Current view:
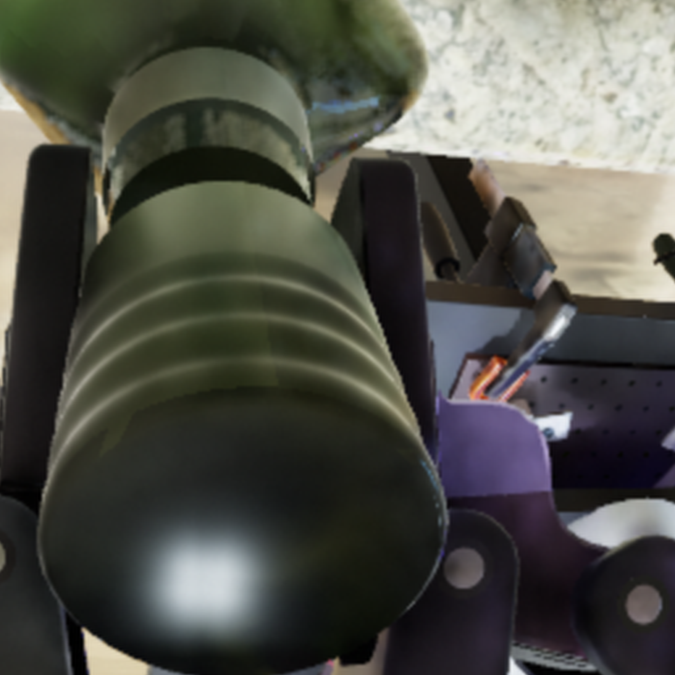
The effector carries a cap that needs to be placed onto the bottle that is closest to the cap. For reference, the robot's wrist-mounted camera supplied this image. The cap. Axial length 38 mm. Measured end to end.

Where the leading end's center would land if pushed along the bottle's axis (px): [213, 198]
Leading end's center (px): [221, 313]
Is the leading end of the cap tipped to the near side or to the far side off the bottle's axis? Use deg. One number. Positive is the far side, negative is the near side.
9
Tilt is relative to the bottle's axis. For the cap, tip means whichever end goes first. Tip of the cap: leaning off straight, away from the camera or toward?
Away
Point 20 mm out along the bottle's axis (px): [218, 334]
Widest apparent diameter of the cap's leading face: 284 px
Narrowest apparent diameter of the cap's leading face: 245 px
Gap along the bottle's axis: 23.6 mm
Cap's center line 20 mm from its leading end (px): [231, 422]
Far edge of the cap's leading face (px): [229, 427]
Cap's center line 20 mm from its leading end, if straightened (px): [231, 447]
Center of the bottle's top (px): [212, 236]
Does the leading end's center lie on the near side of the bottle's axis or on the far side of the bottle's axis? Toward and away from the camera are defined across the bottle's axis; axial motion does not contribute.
Near side
